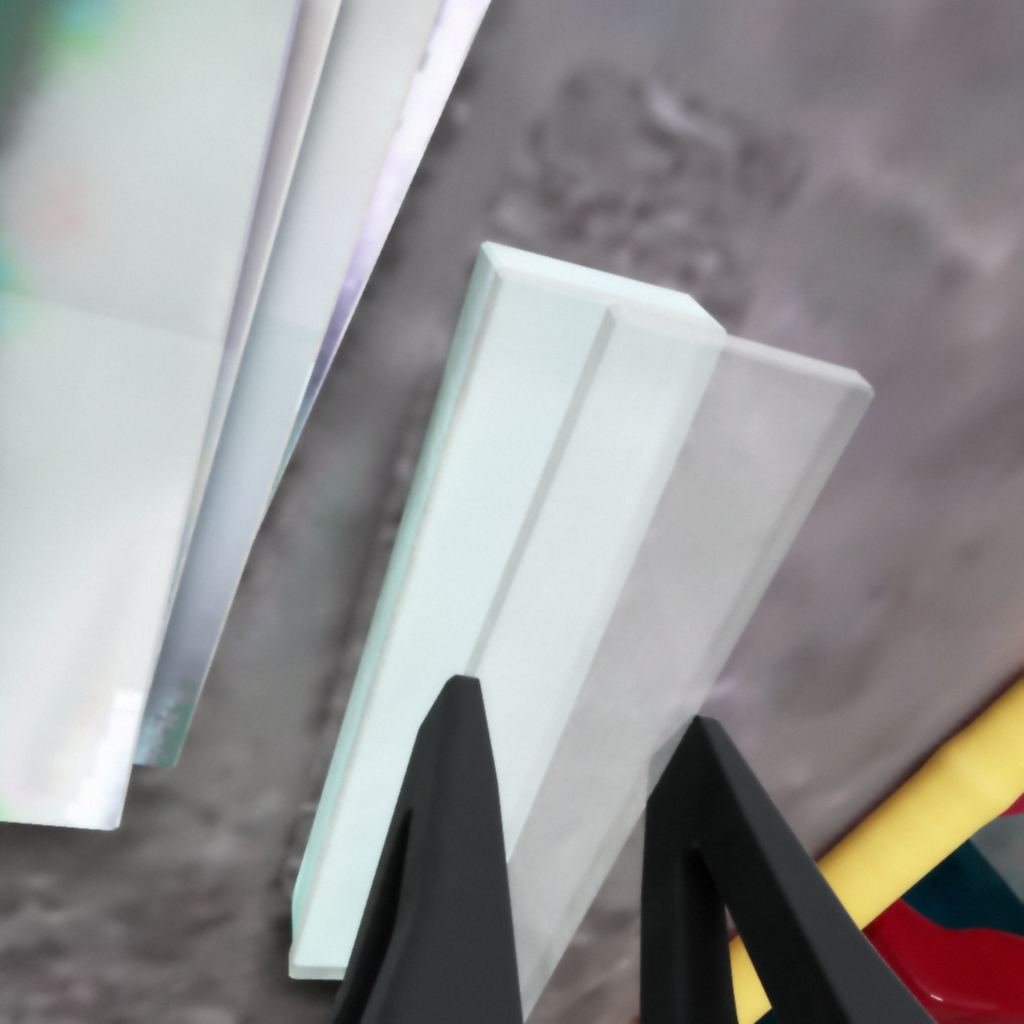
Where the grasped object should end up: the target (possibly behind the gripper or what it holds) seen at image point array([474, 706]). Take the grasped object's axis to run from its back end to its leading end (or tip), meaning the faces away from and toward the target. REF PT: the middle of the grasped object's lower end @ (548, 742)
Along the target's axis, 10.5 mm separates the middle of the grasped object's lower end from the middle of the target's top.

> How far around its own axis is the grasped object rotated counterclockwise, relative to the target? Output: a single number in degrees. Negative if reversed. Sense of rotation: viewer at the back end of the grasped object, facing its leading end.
-1

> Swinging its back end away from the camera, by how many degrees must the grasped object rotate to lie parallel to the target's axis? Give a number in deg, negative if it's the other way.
-1

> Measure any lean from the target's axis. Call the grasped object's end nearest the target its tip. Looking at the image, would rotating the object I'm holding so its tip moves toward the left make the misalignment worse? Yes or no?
No

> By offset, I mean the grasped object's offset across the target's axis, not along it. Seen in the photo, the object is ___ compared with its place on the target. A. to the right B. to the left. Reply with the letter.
A

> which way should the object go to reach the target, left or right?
left
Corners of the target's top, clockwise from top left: (502, 273), (732, 331), (456, 984), (285, 980)
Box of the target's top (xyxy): [285, 273, 732, 984]
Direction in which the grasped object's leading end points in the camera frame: [-0.13, -0.54, 0.83]
